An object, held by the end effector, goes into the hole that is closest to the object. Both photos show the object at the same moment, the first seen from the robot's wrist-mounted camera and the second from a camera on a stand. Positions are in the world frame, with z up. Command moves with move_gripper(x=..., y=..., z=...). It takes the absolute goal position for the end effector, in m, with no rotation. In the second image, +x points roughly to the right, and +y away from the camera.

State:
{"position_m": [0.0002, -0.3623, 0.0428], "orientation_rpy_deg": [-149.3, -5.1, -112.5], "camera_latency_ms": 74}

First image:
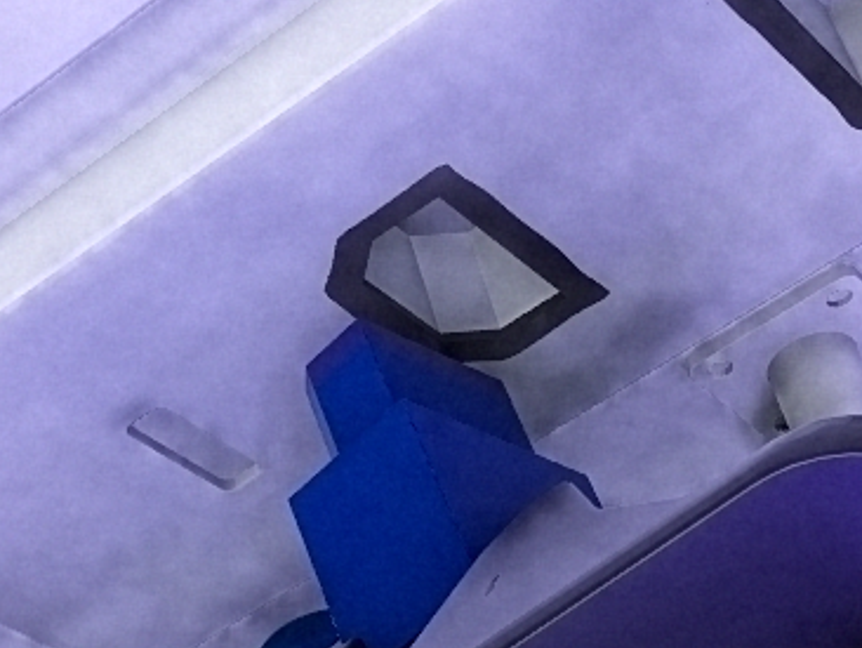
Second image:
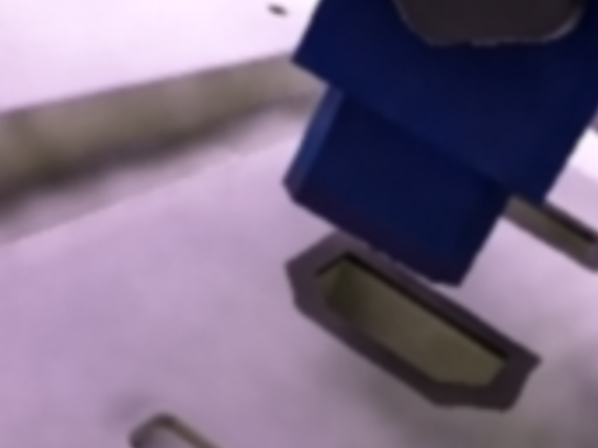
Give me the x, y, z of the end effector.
[0.0002, -0.3623, 0.0428]
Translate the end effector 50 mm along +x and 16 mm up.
move_gripper(x=0.0502, y=-0.3623, z=0.0588)
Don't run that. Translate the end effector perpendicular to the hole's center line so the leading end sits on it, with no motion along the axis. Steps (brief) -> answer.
Now at [0.0002, -0.3623, 0.0428]
Move by [0.0063, 0.0031, 0.0000]
x: 0.0002 + 0.0063 = 0.0065
y: -0.3623 + 0.0031 = -0.3592
z: 0.0428 + 0.0000 = 0.0428
=> move_gripper(x=0.0065, y=-0.3592, z=0.0428)
